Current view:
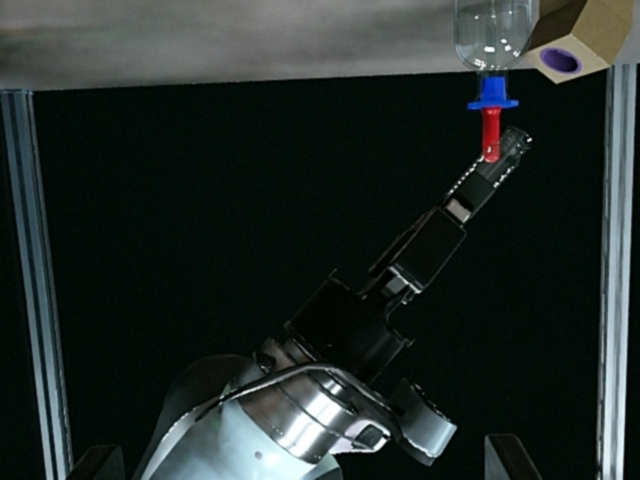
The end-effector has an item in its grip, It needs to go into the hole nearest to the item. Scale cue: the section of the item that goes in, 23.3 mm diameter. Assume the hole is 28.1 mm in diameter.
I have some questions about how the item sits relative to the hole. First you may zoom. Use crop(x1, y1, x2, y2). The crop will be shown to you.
crop(400, 20, 640, 260)
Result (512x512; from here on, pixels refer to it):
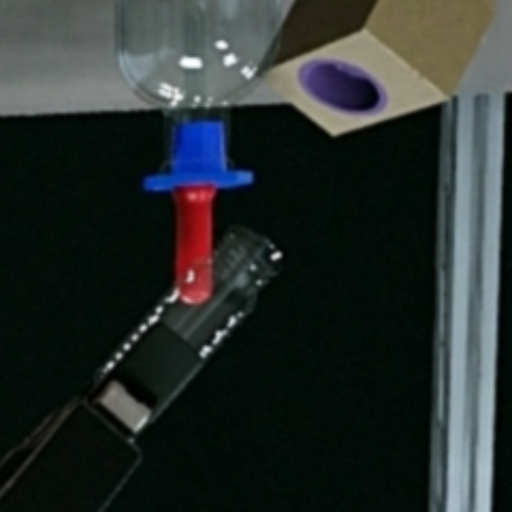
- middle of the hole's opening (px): [342, 88]
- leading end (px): [256, 246]
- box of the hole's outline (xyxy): [305, 63, 379, 111]
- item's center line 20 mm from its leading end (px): [219, 288]
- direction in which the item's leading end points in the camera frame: [0.66, -0.75, 0.05]
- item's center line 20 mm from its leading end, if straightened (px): [230, 294]
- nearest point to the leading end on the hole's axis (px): [252, 254]
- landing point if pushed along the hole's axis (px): [347, 77]

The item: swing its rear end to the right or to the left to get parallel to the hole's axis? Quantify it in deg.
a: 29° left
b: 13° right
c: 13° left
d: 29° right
b

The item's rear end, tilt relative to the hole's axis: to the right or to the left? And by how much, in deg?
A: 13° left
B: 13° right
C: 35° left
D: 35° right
A

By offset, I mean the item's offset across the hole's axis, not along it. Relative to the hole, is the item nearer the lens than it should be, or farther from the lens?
Nearer
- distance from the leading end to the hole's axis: 8.1 mm
